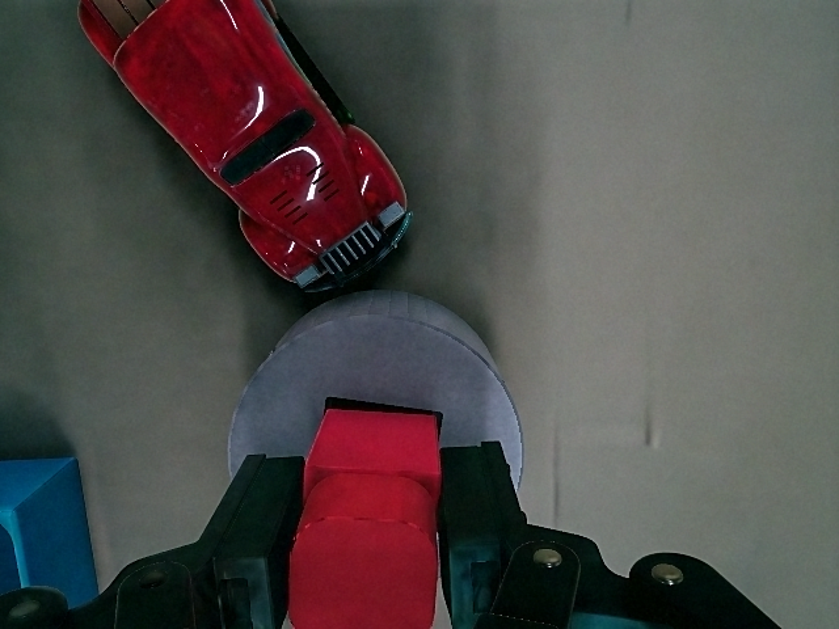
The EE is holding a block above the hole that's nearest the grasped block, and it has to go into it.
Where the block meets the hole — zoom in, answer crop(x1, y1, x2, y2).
crop(160, 269, 520, 629)
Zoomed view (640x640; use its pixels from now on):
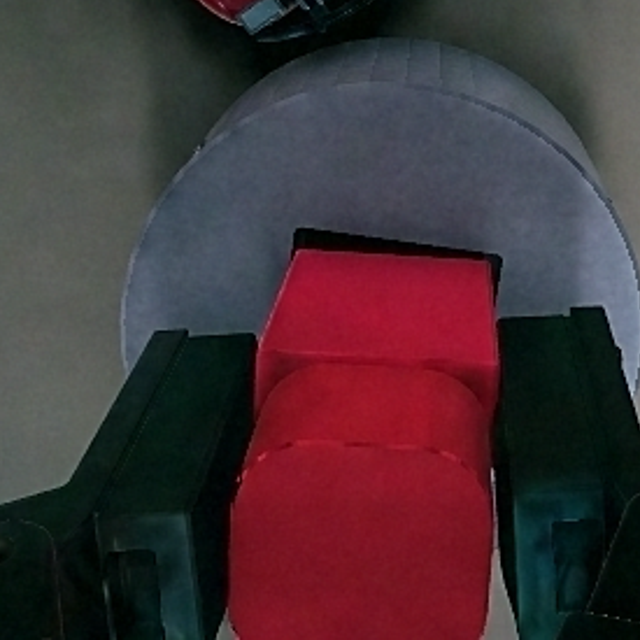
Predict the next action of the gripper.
Turn the block 5 degrees clockwise, as seen from its tail end. Then guide it straight in.
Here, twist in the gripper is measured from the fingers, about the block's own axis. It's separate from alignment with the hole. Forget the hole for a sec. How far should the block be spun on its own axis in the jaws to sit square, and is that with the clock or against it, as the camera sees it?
7 degrees against the clock
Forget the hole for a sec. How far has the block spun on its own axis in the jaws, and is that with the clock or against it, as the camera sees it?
7 degrees with the clock
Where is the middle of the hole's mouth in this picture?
(384, 340)
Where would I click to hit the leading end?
(387, 347)
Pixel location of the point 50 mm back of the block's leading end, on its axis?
(365, 522)
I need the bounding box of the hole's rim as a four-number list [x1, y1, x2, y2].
[269, 226, 503, 448]
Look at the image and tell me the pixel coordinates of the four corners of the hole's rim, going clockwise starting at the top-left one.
(295, 226), (503, 255), (470, 448), (269, 422)
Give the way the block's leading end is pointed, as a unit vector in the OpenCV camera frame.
[-0.01, -0.18, 0.98]
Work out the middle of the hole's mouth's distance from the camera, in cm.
19.2 cm
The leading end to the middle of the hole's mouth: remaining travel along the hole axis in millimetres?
2.4 mm
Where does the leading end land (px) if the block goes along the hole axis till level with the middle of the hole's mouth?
(388, 341)
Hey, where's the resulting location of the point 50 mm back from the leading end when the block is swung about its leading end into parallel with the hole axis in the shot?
(371, 530)
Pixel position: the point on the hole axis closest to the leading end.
(384, 346)
